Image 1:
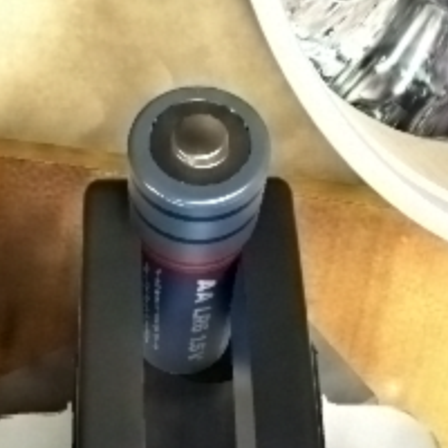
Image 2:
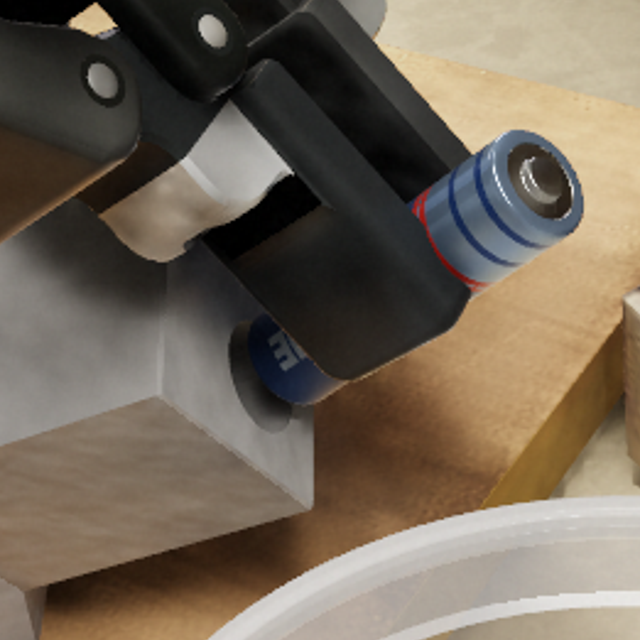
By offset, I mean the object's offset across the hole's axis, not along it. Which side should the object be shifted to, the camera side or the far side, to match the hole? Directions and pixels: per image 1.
The camera side, 1.6 mm.

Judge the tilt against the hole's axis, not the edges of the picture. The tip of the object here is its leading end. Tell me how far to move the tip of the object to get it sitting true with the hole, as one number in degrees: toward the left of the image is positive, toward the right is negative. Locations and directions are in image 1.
-8°

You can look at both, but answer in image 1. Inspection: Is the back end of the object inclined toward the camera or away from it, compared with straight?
The back end is inclined 21° toward the camera.

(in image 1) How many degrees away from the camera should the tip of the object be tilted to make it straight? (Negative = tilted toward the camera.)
-21°

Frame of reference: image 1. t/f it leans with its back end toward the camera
true

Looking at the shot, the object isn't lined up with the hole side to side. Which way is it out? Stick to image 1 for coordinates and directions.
Left
